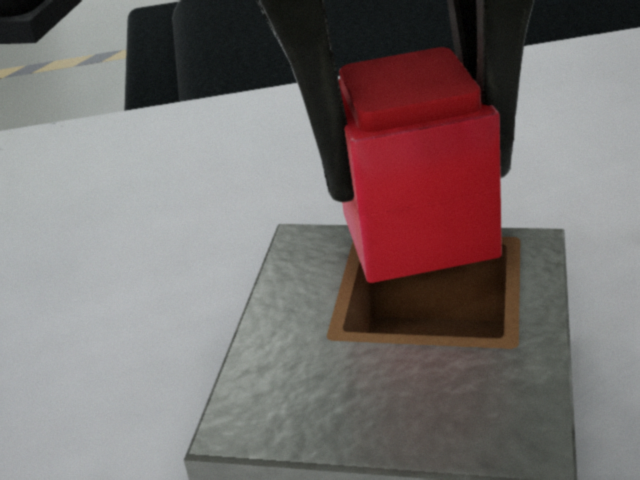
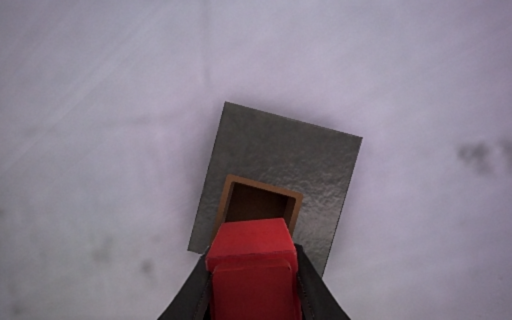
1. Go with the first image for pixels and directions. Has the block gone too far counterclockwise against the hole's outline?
Yes
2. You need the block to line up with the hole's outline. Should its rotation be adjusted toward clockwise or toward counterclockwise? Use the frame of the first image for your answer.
It should be adjusted toward clockwise.
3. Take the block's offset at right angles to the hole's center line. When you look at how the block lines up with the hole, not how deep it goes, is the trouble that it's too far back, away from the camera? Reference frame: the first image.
Yes
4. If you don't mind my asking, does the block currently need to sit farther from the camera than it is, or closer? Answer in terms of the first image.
closer
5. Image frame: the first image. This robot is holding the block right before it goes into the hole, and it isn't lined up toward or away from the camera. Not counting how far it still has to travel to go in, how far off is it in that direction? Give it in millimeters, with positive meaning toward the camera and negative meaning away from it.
-13.1 mm
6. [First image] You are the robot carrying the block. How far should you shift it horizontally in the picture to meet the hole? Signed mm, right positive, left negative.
+1.7 mm
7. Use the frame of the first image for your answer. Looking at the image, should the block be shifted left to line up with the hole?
No
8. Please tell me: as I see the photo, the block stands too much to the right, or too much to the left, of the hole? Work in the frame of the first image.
Too much to the left
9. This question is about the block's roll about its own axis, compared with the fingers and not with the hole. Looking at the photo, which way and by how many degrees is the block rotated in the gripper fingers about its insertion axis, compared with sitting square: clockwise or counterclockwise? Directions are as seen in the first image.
counterclockwise, 5°
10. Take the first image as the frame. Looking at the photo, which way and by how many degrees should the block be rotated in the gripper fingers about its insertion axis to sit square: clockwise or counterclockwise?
clockwise, 5°
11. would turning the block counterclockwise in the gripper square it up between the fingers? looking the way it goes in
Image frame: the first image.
no
